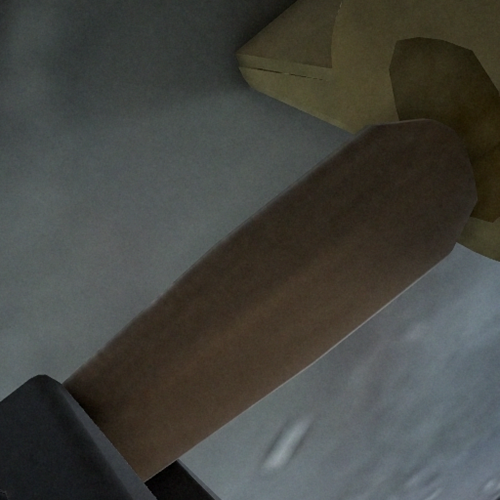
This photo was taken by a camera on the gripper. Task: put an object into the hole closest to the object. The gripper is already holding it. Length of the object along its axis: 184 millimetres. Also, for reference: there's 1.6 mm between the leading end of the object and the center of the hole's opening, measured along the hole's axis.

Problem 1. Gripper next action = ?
Tilt the object's rear end 5° toward the camera, pivoting on its leading end. Shift the object 2.6 mm up in the image. Then guide it straight in.
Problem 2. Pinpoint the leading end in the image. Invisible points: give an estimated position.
(448, 164)
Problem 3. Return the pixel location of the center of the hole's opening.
(447, 138)
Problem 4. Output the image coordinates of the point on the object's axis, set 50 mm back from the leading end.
(149, 400)
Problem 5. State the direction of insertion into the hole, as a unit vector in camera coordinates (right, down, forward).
[0.78, -0.63, -0.05]
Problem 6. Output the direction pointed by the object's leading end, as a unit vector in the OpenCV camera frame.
[0.77, -0.63, -0.14]
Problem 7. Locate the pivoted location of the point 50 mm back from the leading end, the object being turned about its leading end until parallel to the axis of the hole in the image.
(143, 408)
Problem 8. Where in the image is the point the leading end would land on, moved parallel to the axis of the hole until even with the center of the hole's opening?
(459, 156)
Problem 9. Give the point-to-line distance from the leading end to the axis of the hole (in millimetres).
2.8 mm
